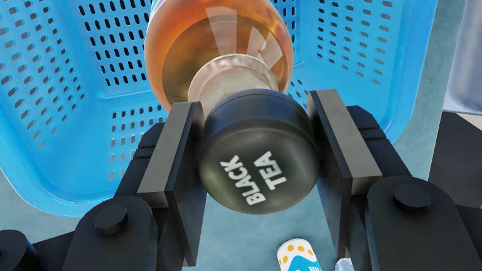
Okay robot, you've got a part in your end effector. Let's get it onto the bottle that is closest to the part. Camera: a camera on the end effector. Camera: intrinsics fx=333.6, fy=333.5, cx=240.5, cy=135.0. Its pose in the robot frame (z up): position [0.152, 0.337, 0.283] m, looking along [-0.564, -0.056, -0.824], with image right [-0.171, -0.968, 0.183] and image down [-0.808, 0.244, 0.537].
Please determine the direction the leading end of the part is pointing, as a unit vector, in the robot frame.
[-0.02, -0.20, -0.98]
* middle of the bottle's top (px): [243, 124]
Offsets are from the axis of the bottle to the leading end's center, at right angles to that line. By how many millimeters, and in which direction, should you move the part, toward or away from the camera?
1.7 mm away from the camera
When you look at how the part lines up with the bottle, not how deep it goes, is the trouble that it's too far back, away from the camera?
No
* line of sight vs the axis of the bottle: 32.9°
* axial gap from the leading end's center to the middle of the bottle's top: 11.2 mm
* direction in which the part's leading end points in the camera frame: [0.02, -0.56, 0.83]
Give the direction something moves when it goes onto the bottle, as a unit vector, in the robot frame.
[0.00, 0.00, -1.00]
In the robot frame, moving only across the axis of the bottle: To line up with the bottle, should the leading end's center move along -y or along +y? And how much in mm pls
+y, 2.1 mm
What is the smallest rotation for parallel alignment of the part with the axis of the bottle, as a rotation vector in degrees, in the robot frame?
[12, -1, 0]
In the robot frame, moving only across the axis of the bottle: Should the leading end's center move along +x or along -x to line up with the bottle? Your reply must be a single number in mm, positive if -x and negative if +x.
2.1
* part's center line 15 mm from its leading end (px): [258, 171]
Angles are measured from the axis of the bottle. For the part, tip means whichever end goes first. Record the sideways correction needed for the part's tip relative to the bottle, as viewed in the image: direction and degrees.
Left, 11.4°
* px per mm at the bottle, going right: 3.2
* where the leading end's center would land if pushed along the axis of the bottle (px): [249, 117]
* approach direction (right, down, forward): [-0.18, -0.54, 0.82]
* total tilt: 11.8°
